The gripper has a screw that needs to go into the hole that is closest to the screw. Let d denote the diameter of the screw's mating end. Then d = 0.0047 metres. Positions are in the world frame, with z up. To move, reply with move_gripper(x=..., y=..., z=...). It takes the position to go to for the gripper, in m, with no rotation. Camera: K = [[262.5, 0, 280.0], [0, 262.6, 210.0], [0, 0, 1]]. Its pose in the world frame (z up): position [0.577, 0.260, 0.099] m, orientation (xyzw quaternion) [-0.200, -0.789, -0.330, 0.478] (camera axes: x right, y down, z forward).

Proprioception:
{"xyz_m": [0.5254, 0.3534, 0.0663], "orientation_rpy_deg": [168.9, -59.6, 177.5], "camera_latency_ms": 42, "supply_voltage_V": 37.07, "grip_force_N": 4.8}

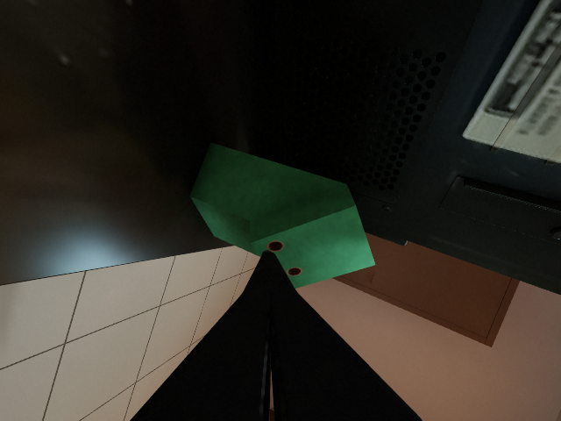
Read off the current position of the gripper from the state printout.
[0.5254, 0.3534, 0.0663]
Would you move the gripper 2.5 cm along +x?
move_gripper(x=0.5504, y=0.3534, z=0.0663)
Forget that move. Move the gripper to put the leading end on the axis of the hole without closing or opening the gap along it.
move_gripper(x=0.5233, y=0.3515, z=0.0695)
